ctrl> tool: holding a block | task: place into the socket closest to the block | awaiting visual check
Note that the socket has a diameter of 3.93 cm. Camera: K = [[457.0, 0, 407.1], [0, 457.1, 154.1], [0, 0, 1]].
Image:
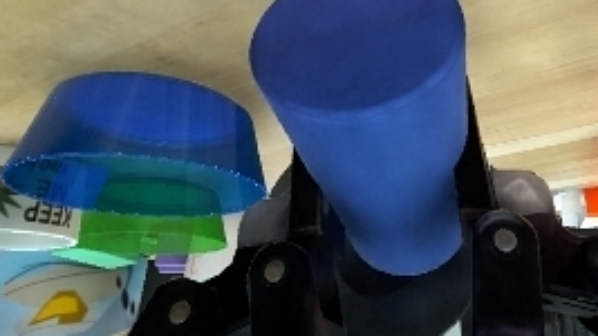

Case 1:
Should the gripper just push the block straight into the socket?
Not yet. Tilt the block's rear end 4° right and 13° down in the image, pivoting on its leading end. Shift the block 12.3 mm left and 3.8 mm down in the image. Then slide it straight in.
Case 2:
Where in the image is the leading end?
(408, 216)
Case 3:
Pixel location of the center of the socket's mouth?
(371, 233)
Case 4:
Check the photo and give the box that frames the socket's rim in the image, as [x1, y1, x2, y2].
[312, 176, 432, 296]
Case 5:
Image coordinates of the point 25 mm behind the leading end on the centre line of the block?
(396, 177)
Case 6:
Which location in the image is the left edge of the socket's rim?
(311, 234)
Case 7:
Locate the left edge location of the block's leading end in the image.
(348, 219)
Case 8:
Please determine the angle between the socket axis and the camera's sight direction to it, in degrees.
12
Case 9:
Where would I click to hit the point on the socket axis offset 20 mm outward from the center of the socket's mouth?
(362, 221)
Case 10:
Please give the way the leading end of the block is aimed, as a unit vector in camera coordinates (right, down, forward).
[0.12, 0.54, 0.84]
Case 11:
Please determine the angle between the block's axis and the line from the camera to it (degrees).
26
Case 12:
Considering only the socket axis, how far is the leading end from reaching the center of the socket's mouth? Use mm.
Hard to tell when looking along the axis: roughly 3 to 20 mm. A side view would help.
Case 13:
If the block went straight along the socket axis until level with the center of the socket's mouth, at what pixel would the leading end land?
(409, 221)
